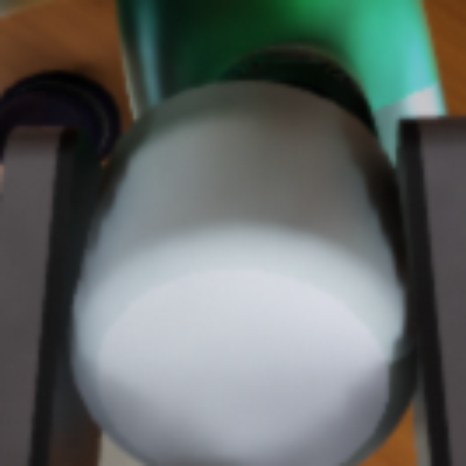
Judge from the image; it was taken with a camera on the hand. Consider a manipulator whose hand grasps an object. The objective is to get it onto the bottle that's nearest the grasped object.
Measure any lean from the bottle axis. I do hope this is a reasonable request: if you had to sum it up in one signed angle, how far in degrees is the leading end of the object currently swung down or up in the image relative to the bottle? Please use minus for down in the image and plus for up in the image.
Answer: +26°

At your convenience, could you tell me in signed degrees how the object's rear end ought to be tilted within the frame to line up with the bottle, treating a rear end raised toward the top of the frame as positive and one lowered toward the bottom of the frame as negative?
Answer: +26°

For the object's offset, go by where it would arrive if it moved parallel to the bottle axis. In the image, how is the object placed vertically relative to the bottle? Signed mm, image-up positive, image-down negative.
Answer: -2.4 mm

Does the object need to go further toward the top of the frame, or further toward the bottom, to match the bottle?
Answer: Further toward the top
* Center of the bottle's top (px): [286, 158]
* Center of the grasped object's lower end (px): [249, 209]
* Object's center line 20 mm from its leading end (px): [242, 351]
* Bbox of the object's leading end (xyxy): [99, 80, 403, 325]
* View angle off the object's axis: 38 degrees
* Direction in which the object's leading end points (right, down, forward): [0.08, -0.45, 0.89]

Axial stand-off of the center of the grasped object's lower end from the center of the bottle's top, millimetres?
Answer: Hard to tell when looking along the axis: roughly 7 to 22 mm. A side view would help.
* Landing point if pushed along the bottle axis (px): [253, 178]
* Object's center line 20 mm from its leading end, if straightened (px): [242, 256]
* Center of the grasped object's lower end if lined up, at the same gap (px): [286, 186]
